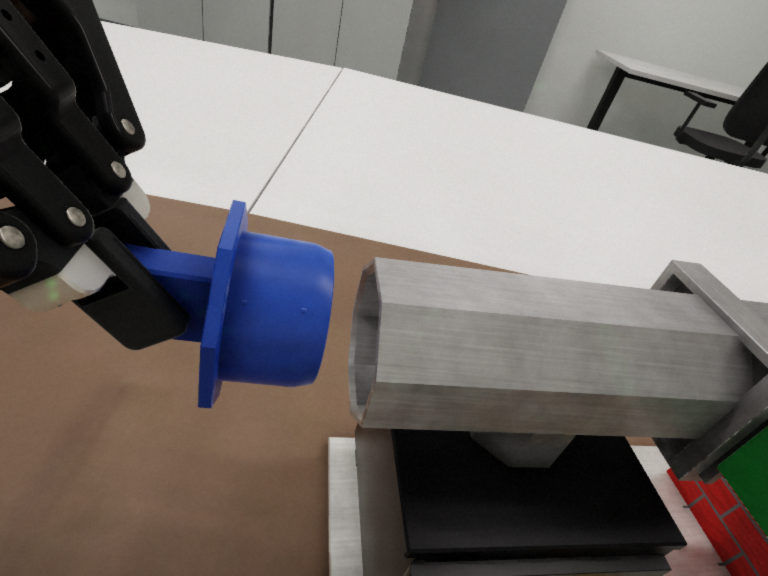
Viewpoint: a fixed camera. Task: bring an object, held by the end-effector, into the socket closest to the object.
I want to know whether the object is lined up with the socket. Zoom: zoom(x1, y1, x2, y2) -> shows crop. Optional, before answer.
zoom(100, 120, 490, 510)
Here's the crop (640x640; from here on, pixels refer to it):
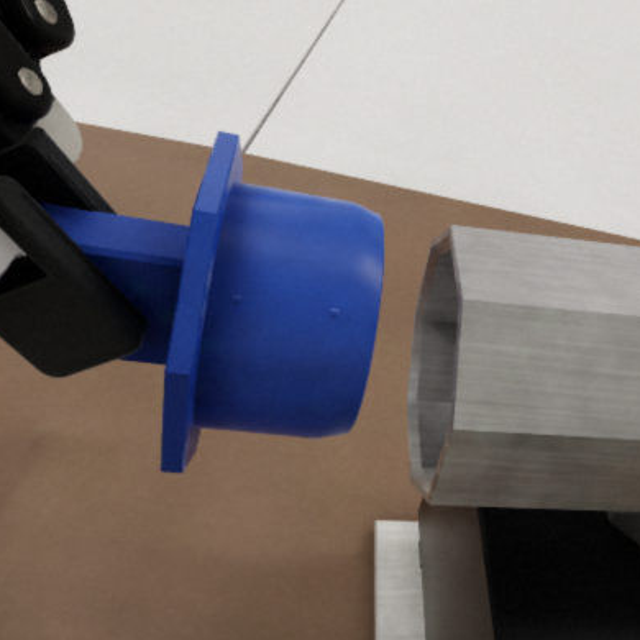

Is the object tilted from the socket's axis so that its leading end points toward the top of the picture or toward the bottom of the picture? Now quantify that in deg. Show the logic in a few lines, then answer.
Leading end at (361, 322)
30 mm back along its center line: (211, 302)
If it were straight, that would be at (211, 309)
The difference has a component of 7.3 px toward the top of the picture
At about 5.04 px/mm, that's 7.3 / 5.04 = 1.4 mm
Its rear end leans asin(1.4 / 30) = 3° that way, so its leading end points toward the bottom of the picture
Answer: down, 3 deg

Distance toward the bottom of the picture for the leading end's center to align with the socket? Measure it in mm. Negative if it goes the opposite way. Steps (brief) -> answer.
Leading end at (361, 322), socket at (429, 360)
Gap along the axis ≈ 16.5 mm
Pushed straight in, it lands at (439, 329)
Its miss has a component of 32.4 px toward the top of the picture
Scale that way ≈ 4.6 px/mm
Offset = 32.4 / 4.6 = 7.0 mm
Answer: 7.0

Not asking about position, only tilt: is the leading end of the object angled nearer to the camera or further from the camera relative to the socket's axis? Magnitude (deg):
further, 3 deg

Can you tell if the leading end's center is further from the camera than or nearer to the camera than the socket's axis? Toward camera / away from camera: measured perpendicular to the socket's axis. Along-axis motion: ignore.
nearer
